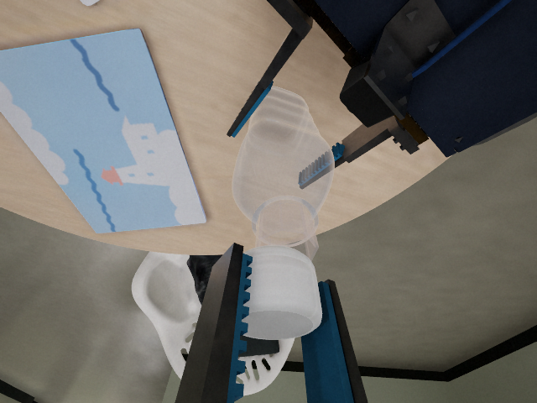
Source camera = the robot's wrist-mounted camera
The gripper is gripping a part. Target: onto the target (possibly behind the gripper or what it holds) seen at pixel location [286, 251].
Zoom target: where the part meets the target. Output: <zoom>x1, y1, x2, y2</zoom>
<zoom>180, 180, 360, 360</zoom>
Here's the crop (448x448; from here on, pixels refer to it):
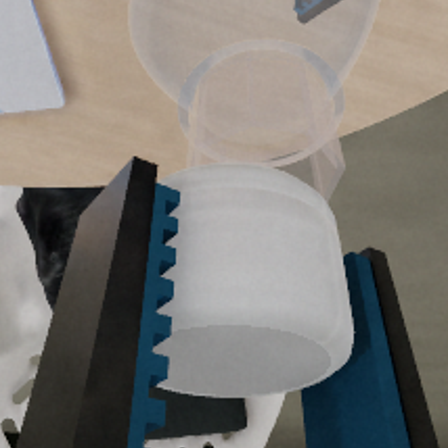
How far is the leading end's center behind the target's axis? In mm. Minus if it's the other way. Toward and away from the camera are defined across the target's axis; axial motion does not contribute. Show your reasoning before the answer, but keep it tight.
Leading end at (230, 216), target at (264, 177)
Gap along the axis ≈ 7.4 mm
Pushed straight on, it lands at (229, 180)
Its miss has a component of 2.0 px away from the viewer
Scale that way ≈ 3.85 px/mm
Offset = 2.0 / 3.85 = 0.5 mm
So: 0.5
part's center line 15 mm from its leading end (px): (230, 311)
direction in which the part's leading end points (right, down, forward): [0.01, -0.67, 0.74]
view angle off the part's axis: 59°
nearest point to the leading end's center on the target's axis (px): (266, 213)
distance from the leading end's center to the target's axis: 5.9 mm
